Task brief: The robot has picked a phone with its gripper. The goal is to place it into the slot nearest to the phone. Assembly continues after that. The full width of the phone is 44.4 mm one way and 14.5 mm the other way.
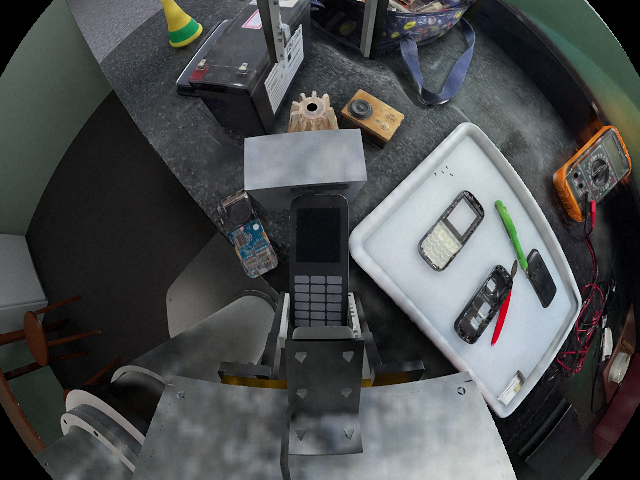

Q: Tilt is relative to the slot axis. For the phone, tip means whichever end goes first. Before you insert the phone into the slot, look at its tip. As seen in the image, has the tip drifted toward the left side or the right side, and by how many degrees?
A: The right side, 5 degrees
